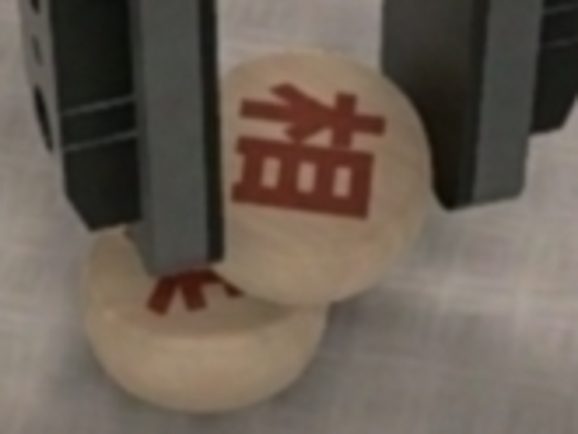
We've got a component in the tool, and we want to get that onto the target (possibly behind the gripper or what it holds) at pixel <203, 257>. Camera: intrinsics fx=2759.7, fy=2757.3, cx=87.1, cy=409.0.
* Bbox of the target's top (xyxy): [86, 177, 321, 342]
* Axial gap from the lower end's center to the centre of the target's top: 4.6 mm
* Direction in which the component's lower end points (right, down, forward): [-0.03, 0.43, 0.90]
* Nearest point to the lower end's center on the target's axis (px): (202, 223)
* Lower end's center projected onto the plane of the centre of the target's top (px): (297, 238)

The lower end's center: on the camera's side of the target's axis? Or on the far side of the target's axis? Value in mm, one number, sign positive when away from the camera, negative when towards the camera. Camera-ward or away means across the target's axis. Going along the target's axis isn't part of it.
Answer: 2.4

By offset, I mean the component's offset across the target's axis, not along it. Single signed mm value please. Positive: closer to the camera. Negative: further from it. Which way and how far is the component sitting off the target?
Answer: -2.4

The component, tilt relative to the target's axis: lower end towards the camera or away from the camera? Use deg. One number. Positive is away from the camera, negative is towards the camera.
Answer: 17

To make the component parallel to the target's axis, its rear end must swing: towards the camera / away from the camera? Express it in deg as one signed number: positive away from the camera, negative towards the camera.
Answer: 17
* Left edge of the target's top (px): (85, 259)
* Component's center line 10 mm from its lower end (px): (307, 152)

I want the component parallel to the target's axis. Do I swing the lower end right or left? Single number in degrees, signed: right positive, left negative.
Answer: 5
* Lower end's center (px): (297, 204)
